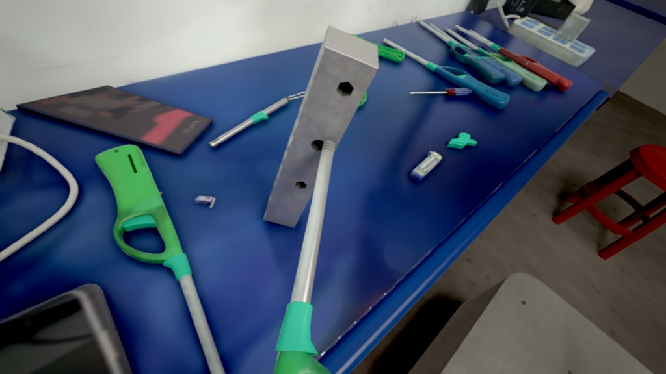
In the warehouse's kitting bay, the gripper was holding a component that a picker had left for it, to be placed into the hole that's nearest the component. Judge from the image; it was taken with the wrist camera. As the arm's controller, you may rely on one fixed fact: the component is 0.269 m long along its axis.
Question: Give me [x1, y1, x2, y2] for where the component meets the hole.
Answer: [280, 100, 380, 200]
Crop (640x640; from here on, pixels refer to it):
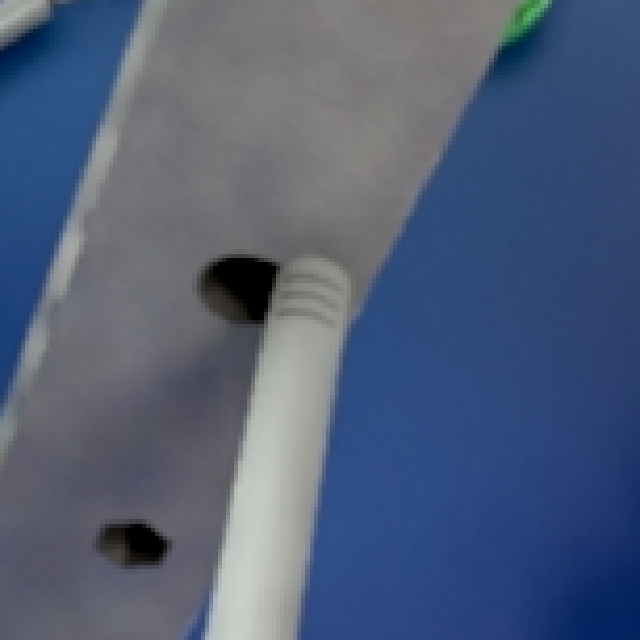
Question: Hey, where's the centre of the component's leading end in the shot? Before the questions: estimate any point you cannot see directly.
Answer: [315, 274]
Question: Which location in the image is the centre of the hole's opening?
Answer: [251, 290]
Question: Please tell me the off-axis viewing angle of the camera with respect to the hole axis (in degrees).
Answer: 42
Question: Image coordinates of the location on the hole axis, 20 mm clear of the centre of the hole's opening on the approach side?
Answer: [232, 420]
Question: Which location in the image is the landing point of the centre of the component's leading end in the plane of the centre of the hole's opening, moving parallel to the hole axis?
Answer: [317, 256]
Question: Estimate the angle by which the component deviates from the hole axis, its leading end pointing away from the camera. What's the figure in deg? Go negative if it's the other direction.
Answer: -1
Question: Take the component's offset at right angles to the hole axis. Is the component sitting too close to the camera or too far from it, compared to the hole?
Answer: Too close
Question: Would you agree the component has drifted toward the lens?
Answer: Yes
